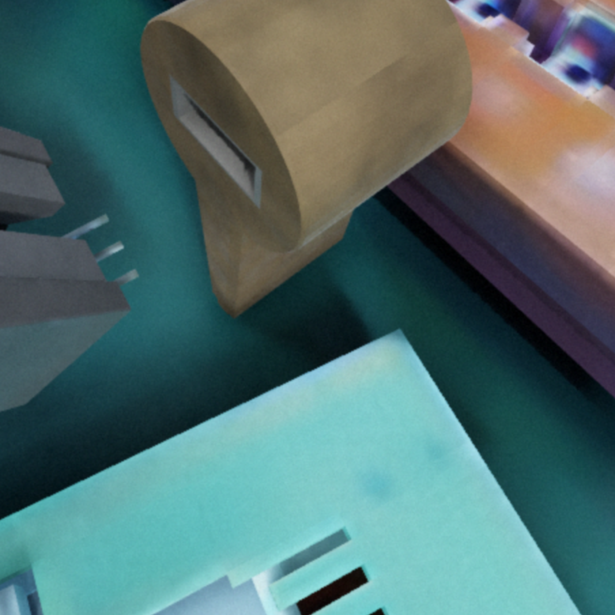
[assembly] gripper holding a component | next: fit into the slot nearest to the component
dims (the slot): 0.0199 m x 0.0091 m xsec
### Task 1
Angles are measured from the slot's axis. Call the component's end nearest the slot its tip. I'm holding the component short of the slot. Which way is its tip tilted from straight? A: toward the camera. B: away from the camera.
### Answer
A
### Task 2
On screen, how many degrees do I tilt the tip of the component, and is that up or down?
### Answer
4.6°, up
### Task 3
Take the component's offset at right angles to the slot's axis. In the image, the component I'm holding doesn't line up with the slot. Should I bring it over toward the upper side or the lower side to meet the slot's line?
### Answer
upper
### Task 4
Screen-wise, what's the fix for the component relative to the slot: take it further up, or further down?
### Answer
Take it further up on the screen.
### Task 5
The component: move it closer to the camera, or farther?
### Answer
Closer
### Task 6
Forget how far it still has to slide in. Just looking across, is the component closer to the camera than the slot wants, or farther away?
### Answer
farther away
